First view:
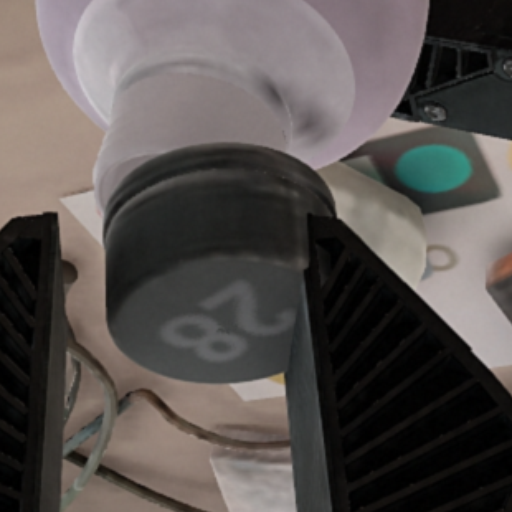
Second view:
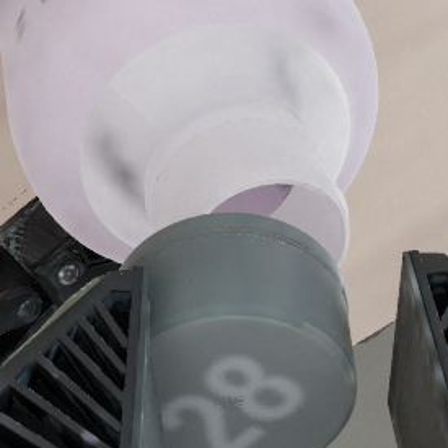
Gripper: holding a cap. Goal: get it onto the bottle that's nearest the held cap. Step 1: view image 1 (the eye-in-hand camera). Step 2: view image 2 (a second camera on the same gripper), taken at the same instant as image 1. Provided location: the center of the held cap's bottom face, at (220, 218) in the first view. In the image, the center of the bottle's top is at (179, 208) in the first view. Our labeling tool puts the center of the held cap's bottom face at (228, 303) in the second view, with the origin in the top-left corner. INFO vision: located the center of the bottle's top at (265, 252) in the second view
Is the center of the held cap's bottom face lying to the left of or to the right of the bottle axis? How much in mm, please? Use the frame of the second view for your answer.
7 mm left
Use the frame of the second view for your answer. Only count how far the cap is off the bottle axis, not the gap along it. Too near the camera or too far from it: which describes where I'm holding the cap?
Too far from it.
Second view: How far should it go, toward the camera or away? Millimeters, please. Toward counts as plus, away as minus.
+2 mm
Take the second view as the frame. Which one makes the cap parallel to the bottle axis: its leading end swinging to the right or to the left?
Left
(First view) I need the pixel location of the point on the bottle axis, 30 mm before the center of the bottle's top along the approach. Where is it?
(130, 395)
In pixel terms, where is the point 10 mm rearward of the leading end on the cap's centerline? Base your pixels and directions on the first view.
(223, 280)
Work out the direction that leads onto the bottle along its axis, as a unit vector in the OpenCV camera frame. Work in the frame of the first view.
[0.15, -0.77, 0.62]
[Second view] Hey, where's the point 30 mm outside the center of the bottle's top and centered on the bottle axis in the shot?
(342, 423)
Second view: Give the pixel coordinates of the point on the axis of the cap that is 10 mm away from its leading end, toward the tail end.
(230, 359)
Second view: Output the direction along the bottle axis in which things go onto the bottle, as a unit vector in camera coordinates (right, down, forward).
[-0.25, -0.54, 0.80]
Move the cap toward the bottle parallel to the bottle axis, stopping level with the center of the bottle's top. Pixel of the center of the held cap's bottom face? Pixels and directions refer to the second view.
(221, 284)
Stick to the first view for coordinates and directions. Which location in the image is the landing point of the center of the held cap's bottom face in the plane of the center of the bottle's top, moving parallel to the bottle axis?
(225, 196)
